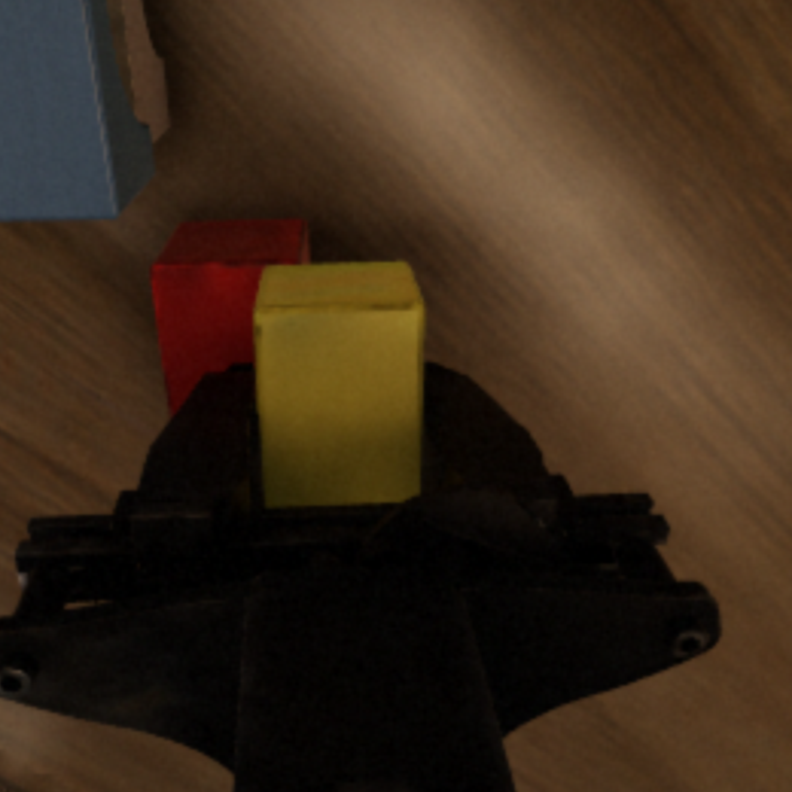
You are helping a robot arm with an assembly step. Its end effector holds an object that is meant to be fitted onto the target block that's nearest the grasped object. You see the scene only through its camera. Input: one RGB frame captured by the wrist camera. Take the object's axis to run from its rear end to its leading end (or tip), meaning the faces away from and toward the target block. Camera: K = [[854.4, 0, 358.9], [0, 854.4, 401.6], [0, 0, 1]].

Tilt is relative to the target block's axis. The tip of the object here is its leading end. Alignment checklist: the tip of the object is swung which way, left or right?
left
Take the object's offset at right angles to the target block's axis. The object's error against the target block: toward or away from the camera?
Toward
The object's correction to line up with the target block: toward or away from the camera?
Away
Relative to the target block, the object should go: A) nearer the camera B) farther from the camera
B
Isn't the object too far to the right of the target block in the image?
Yes
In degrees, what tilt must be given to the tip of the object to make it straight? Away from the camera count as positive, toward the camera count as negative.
-5°
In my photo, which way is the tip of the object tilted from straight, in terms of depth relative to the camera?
Away from the camera
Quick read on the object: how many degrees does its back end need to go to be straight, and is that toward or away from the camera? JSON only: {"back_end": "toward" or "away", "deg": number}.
{"back_end": "away", "deg": 5}
